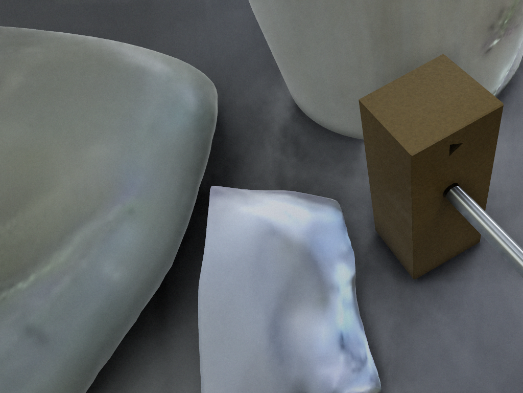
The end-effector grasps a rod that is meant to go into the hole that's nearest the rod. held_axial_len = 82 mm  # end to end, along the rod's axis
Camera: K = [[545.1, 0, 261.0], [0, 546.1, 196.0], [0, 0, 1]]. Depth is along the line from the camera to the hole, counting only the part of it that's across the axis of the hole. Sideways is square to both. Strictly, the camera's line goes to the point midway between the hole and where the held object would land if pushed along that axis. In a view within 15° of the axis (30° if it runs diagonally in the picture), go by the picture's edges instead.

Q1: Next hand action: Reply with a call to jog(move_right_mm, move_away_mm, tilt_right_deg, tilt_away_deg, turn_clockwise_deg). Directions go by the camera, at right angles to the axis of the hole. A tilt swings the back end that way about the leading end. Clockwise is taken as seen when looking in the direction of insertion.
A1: jog(-0.1, -0.4, -1, 1, 0)
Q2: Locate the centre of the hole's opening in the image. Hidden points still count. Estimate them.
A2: (450, 190)
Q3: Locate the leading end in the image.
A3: (453, 192)
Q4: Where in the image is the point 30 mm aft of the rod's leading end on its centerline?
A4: (518, 259)
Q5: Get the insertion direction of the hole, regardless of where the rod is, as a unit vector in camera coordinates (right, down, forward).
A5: [-0.43, -0.68, 0.60]
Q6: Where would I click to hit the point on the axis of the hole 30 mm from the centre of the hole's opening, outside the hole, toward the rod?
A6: (515, 258)
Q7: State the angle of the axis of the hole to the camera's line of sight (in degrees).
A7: 64°
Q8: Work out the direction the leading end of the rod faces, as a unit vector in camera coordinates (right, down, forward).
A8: [-0.43, -0.66, 0.62]
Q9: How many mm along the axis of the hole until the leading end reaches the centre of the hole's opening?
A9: 1.0 mm
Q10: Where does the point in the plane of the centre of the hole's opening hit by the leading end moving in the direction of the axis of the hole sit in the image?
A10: (451, 190)
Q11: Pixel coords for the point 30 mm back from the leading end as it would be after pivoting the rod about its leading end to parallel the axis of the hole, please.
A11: (518, 260)
